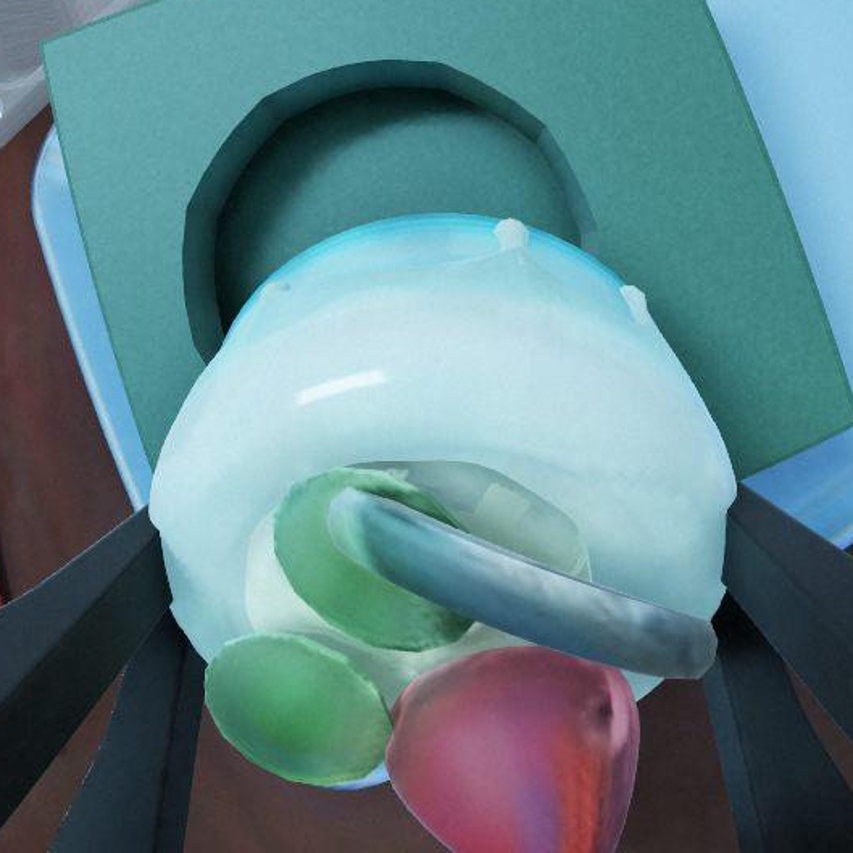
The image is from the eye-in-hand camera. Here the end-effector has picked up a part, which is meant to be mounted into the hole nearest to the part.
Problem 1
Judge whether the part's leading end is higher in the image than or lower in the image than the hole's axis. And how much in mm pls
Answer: 24 mm lower
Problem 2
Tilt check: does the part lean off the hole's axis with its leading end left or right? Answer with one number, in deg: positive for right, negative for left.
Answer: -1
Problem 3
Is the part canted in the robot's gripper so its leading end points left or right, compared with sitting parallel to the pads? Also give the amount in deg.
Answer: 1° right
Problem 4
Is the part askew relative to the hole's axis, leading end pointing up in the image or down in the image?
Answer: Up
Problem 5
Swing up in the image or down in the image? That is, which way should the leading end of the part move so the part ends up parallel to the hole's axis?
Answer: Down
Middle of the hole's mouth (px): (385, 265)
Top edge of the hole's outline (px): (388, 55)
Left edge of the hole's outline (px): (178, 259)
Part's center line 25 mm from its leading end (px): (444, 546)
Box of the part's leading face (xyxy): [211, 213, 677, 599]
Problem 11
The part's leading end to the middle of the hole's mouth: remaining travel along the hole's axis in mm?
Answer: Hard to tell from nearly end-on: probably 8 to 23 mm. A side view would help.
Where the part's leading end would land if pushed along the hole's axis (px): (445, 415)
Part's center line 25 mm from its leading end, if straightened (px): (440, 469)
